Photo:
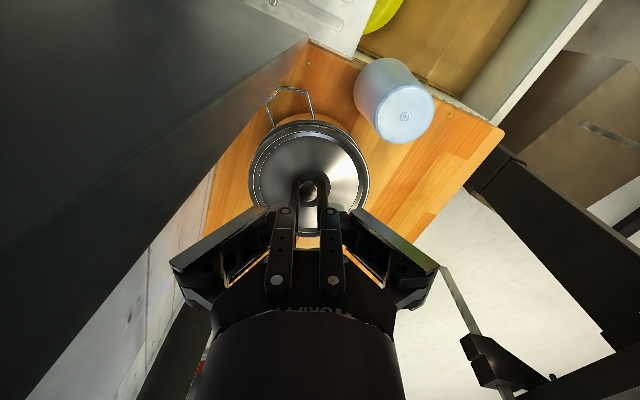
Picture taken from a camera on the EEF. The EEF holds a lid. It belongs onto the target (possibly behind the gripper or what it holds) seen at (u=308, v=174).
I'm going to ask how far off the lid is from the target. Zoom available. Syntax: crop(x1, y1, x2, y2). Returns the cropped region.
crop(190, 30, 420, 260)
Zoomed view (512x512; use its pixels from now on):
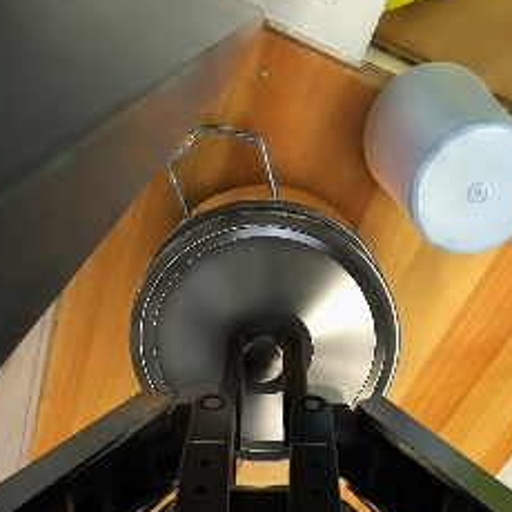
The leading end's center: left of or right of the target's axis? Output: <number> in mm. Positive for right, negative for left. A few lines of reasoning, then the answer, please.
Leading end at (265, 346), target at (264, 321)
Gap along the axis ≈ 17.7 mm
Pushed straight on, it lands at (266, 322)
Its miss has a component of 1.2 px right
Scale that way ≈ 2.54 px/mm
Offset = 1.2 / 2.54 = 0.5 mm
So: 0.5
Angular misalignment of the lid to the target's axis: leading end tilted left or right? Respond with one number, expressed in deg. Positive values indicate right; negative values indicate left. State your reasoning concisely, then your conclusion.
Leading end at (265, 346)
10 mm back along its center line: (264, 357)
If it were straight, that would be at (264, 362)
The difference has a component of 0.3 px left
At about 2.82 px/mm, that's 0.3 / 2.82 = 0.1 mm
Its back end leans asin(0.1 / 10) = 1° that way, so its leading end points right
So: 1
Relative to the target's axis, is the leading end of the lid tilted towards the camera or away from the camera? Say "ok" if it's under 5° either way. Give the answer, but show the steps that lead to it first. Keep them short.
If it were straight, the lid would be seen about 33° from end-on
It's seen about 23° from end-on
Its back end leans 33 - 23 = 10° towards the camera, so its leading end points away from the camera
So: Away
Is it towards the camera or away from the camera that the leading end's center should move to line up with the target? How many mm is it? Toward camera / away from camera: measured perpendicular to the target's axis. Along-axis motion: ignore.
Towards, 0.3 mm
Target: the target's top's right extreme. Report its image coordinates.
(388, 326)
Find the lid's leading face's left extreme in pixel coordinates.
(131, 341)
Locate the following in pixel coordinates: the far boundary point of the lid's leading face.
(261, 458)
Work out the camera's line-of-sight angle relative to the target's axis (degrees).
30°
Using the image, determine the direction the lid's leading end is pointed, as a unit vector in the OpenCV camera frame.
[-0.01, -0.44, 0.90]
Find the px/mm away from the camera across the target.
2.2
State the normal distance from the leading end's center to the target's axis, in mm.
0.6 mm
